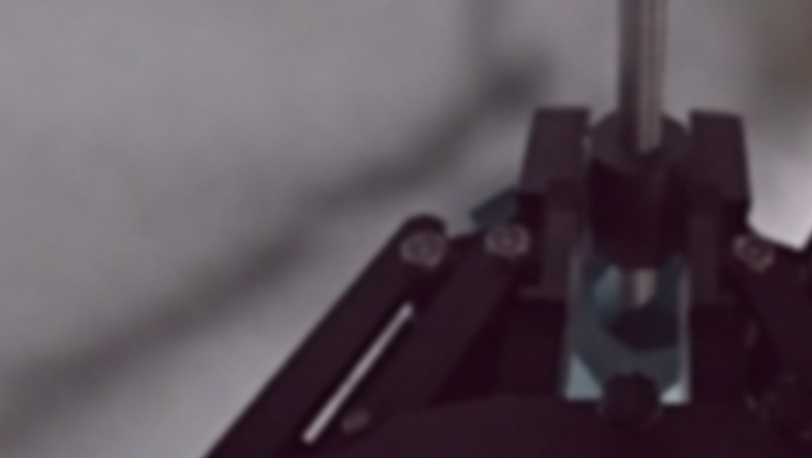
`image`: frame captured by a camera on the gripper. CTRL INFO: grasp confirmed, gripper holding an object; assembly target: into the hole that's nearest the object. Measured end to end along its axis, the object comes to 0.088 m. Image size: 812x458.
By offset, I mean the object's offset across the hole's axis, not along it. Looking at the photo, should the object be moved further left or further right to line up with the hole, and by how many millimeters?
Further right, 2 mm
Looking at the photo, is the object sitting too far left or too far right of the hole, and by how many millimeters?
Too far left, 2 mm
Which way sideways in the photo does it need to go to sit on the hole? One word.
right
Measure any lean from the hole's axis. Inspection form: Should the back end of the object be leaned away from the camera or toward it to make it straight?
The back end should be leaned 18° toward the camera.
